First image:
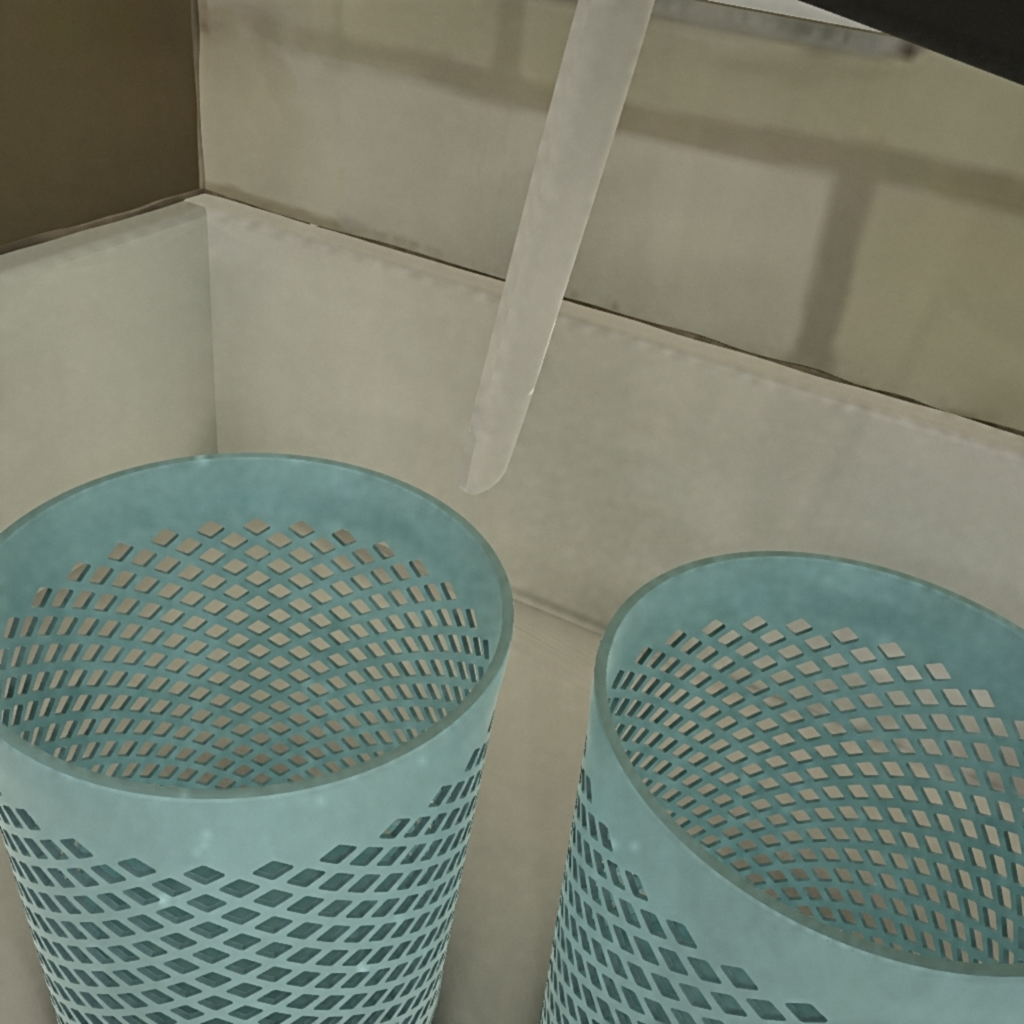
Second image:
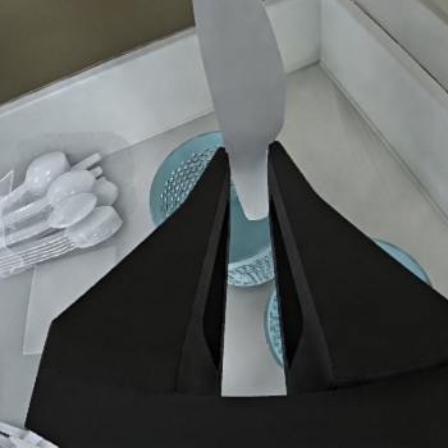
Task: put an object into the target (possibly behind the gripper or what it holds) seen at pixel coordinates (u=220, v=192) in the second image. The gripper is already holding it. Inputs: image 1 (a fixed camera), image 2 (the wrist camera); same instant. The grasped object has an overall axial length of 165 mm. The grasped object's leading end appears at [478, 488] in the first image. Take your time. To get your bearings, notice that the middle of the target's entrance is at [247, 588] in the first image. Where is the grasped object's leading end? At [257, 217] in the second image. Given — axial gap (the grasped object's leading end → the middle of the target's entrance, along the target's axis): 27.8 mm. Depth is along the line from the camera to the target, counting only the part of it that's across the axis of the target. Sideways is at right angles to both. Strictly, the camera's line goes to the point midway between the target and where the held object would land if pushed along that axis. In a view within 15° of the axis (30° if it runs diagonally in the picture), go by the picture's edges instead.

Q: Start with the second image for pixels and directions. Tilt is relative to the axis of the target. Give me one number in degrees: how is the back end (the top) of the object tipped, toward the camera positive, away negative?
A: +8°
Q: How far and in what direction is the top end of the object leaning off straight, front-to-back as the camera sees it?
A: 8° toward the camera
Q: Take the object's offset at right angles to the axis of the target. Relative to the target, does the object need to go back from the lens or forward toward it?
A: Back from the lens, 35 mm.
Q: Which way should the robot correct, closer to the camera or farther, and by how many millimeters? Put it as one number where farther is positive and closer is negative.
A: +35 mm
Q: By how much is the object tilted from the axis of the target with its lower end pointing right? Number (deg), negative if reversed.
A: -2
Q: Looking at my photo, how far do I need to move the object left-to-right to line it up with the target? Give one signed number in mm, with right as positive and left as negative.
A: -13 mm
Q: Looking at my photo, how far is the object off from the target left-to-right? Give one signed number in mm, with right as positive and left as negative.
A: +13 mm
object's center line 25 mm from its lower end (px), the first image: [520, 345]
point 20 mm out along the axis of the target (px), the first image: [244, 489]
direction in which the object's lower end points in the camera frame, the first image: [-0.25, 0.79, 0.56]
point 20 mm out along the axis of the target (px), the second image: [213, 178]
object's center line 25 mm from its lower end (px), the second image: [256, 205]
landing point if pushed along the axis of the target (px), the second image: [263, 233]
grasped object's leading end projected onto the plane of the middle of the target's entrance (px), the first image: [462, 628]
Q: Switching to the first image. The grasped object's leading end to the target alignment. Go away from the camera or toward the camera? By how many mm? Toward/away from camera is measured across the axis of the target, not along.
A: 9 mm away
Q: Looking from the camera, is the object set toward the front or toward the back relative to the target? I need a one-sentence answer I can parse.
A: It is set toward the front.
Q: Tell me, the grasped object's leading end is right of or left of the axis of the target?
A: right
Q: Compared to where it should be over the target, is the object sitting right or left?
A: right
